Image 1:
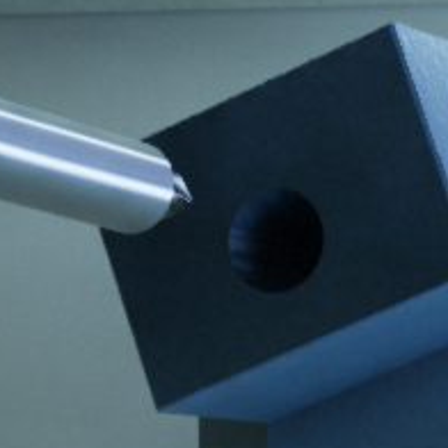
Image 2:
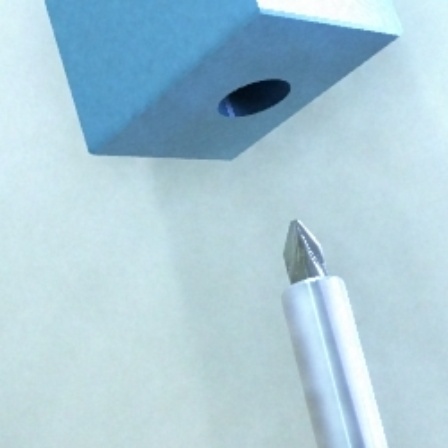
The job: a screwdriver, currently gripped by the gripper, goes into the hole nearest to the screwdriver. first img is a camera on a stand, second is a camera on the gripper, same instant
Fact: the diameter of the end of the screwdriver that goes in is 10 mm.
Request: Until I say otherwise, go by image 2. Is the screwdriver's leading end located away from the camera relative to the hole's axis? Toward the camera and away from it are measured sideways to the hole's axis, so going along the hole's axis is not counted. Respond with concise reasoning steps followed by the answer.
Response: Image 2: leading end at (294, 220), hole at (254, 98)
Image 1: leading end at (189, 204), hole at (275, 240)
Let g be the gap along the axis, d the offset away from image 2's camera, and s the offset to the right in image 2
s ≈ -0.2 mm
In image 2 it looks 19.8 mm out along the axis: 0.92 g + 0.39 d = 19.8
In image 1 it looks -2.1 mm across the axis (down is positive): 0.99 d + 0.15 s = -2.1
Solving: g = 22.4 mm, d = -2.1 mm
Answer: no
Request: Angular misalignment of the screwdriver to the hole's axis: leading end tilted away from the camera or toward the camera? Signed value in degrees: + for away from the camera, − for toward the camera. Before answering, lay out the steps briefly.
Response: If it were straight, the screwdriver would be seen about 73° from end-on
It's seen about 71° from end-on
Its tail end leans 73 - 71 = 2° toward the camera, so its leading end points away from the camera
Answer: +2
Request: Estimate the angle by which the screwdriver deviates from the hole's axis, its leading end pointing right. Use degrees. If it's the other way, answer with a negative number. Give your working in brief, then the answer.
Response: Leading end at (294, 220)
30 mm back along its center line: (341, 406)
If it were straight, that would be at (356, 403)
The difference has a component of 14.9 px left
At about 6.76 px/mm, that's 14.9 / 6.76 = 2.2 mm
Its tail end leans asin(2.2 / 30) = 4° that way, so its leading end points right
Answer: +4
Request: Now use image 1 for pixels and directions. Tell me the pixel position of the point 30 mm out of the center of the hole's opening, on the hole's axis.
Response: (152, 216)
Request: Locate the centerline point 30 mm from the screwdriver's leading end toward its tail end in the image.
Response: (39, 160)
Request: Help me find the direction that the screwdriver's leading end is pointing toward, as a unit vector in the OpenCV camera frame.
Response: [0.46, 0.18, 0.87]
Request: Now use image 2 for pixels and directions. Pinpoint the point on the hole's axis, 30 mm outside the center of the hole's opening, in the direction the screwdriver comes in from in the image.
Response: (312, 268)
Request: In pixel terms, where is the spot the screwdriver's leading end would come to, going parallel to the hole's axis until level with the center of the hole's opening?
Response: (251, 94)
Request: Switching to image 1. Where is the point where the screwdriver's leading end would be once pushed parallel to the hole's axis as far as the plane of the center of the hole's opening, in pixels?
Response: (279, 222)
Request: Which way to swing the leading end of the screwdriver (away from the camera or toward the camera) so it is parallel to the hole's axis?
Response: away
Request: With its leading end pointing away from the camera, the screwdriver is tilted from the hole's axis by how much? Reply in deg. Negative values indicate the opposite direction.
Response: -4
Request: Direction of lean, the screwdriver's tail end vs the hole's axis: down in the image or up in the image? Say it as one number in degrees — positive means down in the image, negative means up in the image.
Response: -2
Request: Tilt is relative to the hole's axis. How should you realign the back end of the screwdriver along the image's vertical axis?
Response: Tilt it down
